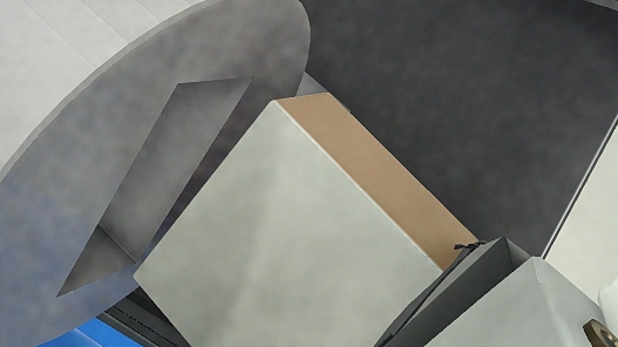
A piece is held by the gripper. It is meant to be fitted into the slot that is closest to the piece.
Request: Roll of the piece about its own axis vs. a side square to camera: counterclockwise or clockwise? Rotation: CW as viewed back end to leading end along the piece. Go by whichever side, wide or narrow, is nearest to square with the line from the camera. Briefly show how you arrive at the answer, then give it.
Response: Across its leading end, its midline runs from [166, 261] to [302, 94]
Square to the camera, that would run from [136, 267] to [320, 103]
So it's rolled about 31° counterclockwise
Answer: counterclockwise
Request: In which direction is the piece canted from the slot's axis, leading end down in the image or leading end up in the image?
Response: up
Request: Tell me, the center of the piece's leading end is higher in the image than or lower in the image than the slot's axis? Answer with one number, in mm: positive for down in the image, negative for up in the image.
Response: -12.8
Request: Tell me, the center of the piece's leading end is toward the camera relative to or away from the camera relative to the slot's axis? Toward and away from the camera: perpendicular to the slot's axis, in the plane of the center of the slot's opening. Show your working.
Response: Leading end at [228, 184], slot at [154, 188]
Gap along the axis ≈ 10.3 mm
Pushed straight in, it lands at [199, 157]
Its miss has a component of 11.5 px away from the camera
Scale that way ≈ 1.5 px/mm
Offset = 11.5 / 1.5 = 7.7 mm
Answer: away
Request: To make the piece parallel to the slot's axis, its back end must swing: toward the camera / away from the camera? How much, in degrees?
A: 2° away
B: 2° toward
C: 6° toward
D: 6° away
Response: B
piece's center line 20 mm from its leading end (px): [282, 245]
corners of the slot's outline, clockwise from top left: [177, 83], [254, 76], [137, 262], [55, 298]
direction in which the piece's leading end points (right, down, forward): [-0.66, -0.73, 0.20]
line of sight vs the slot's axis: 69°
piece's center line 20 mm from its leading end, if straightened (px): [287, 239]
